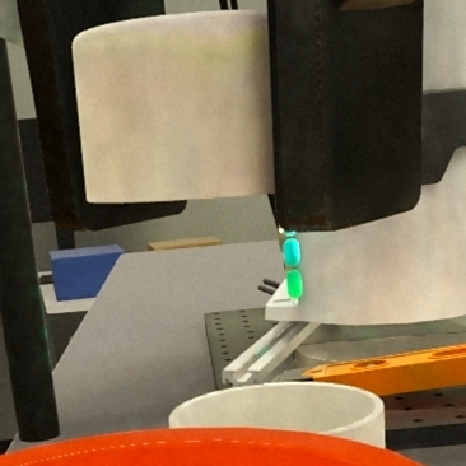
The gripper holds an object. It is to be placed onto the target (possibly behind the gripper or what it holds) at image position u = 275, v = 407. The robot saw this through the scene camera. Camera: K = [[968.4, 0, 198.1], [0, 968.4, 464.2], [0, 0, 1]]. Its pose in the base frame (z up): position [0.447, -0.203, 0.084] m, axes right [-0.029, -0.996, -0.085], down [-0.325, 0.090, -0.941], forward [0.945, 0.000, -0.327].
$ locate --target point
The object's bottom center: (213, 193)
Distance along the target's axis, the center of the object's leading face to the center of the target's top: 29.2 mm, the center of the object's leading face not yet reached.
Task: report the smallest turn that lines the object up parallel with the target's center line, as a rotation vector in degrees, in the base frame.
[-1, -1, 0]
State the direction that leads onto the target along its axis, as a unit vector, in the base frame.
[0.00, 0.00, -1.00]
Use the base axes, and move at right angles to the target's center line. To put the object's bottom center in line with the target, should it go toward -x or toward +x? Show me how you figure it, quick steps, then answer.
Move to the right ≈ 6.3 mm, along [-0.06, -1.00, 0.00]
Move away from the viewer ≈ -1.0 mm, along [1.00, -0.06, 0.00]
x: 6.3 × -0.06 + -1.0 × 1.0 = -1.4 mm
Answer: -x
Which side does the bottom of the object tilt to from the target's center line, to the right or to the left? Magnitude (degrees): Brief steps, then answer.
Bottom at (213, 193)
20 mm back along its center line: (202, 26)
If it were straight, that would be at (200, 26)
The difference has a component of 2.0 px to the right
At about 8.09 px/mm, that's 2.0 / 8.09 = 0.2 mm
Its rear end leans asin(0.2 / 20) = 1° that way, so its bottom points to the left
Answer: Left, 1°
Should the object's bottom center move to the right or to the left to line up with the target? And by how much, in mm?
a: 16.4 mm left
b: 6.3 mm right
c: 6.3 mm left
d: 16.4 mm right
b
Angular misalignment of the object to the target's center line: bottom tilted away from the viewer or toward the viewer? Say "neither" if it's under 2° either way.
neither
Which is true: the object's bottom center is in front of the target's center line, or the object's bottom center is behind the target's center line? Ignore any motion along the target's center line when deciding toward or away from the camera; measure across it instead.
Behind
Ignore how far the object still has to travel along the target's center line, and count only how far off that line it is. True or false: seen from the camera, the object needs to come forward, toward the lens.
True
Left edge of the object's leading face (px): (88, 202)
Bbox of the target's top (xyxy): [169, 379, 383, 440]
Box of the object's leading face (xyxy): [87, 183, 339, 204]
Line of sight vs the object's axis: 88°
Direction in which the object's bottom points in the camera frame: [0.07, 0.95, 0.31]
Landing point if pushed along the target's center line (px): (229, 408)
